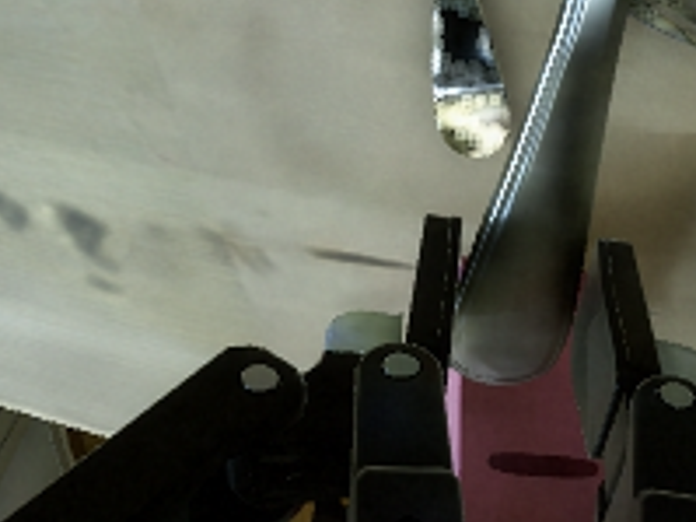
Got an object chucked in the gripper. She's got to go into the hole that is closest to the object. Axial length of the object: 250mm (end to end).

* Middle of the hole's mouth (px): (544, 465)
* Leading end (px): (494, 379)
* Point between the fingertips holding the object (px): (517, 271)
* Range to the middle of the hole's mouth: 19.4 cm
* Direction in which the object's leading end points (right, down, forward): [-0.16, 0.76, 0.63]
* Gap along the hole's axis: 0.0222 m
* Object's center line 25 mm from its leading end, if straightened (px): (517, 291)
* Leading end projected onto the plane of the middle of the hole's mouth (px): (477, 443)
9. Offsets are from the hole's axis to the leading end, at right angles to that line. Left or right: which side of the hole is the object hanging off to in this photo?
left
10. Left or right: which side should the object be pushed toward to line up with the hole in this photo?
right
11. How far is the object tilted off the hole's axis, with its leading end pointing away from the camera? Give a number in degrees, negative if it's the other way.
11
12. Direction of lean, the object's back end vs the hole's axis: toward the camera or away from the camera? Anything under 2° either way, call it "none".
Toward
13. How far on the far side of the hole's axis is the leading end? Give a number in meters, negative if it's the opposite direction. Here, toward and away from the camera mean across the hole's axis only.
0.0008
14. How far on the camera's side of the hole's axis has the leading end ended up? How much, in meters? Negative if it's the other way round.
-0.0008
